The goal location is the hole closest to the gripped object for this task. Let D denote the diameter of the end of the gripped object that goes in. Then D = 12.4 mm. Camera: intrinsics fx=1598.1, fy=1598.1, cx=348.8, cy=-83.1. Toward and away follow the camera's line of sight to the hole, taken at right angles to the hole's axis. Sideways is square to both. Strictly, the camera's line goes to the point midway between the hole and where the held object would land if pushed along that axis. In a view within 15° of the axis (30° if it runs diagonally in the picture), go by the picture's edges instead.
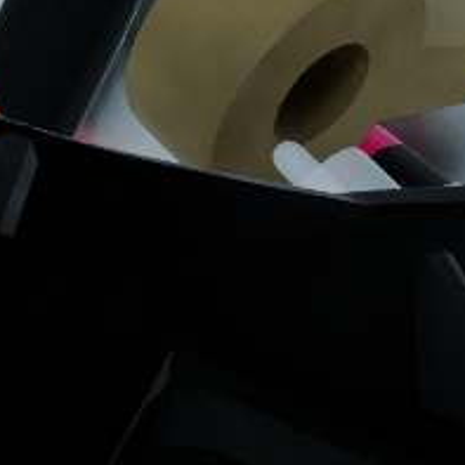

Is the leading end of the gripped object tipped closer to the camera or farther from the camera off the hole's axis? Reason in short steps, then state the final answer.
If it were straight, the gripped object would be seen about 63° from end-on
It's seen about 67° from end-on
Its back end leans 67 - 63 = 4° farther from the camera, so its leading end points closer to the camera
So: closer
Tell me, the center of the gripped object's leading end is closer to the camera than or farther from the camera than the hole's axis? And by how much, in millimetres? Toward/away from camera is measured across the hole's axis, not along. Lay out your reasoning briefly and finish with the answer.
Leading end at x=278, y=146, hole at x=322, y=95
Gap along the axis ≈ 0.4 mm
Pushed straight in, it lands at x=276, y=144
Its miss has a component of 1.1 px closer to the camera
Scale that way ≈ 3.85 px/mm
Offset = 1.1 / 3.85 = 0.3 mm
So: 0.3 mm closer
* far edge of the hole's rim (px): x=342, y=115
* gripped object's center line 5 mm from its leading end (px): x=306, y=174
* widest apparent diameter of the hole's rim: 127 px
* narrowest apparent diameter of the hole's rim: 56 px
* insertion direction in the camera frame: [-0.67, -0.55, 0.50]
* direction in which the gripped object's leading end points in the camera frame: [-0.68, -0.58, 0.45]
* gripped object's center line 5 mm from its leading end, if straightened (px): x=306, y=173
